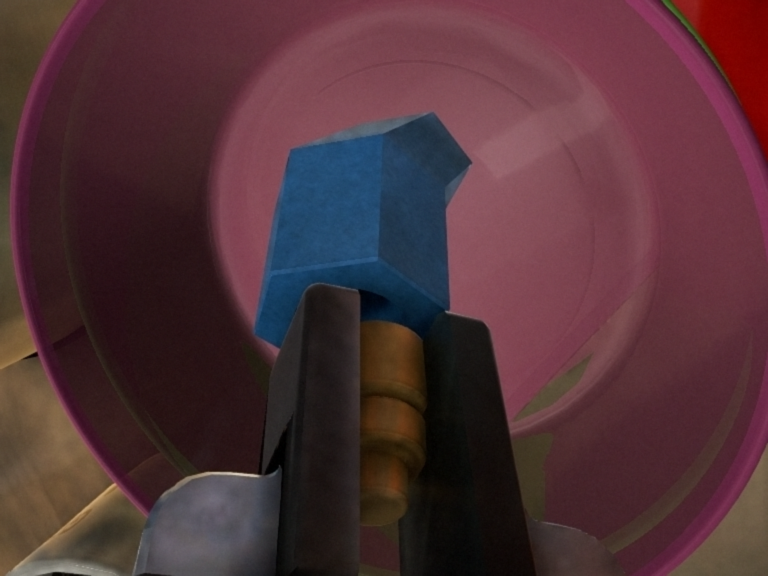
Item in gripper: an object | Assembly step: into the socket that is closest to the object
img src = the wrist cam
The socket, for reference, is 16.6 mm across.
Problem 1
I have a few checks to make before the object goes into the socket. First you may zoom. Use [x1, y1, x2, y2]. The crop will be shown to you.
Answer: [210, 206, 580, 576]
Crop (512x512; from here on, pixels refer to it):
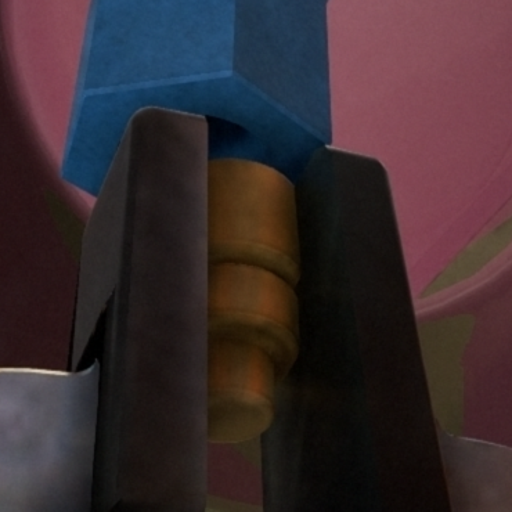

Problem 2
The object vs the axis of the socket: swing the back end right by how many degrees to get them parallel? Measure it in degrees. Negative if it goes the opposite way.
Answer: -1

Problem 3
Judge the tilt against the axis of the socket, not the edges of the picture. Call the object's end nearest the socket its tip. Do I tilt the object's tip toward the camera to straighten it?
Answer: Yes.

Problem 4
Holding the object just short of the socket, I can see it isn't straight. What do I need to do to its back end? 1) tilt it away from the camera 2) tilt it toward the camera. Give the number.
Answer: 1

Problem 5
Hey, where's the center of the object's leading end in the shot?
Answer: [227, 207]

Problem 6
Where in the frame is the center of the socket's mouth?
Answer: [192, 163]

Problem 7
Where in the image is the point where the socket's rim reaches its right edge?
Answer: [270, 167]

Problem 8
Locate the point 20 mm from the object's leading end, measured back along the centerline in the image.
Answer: [226, 379]

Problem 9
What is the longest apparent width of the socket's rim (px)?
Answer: 154 px

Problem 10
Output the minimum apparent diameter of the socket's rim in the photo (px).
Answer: 92 px

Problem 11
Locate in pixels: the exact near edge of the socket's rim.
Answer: [193, 113]

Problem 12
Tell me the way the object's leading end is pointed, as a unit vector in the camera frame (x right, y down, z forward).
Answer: [-0.01, -0.68, 0.73]

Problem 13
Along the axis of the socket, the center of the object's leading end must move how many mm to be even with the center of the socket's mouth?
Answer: 5.5 mm

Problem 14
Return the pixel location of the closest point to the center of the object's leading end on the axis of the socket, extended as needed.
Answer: [189, 206]

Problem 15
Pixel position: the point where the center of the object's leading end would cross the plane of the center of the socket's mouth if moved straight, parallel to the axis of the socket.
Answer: [228, 164]

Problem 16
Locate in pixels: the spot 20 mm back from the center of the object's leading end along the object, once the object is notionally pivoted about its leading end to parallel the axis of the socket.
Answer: [219, 393]
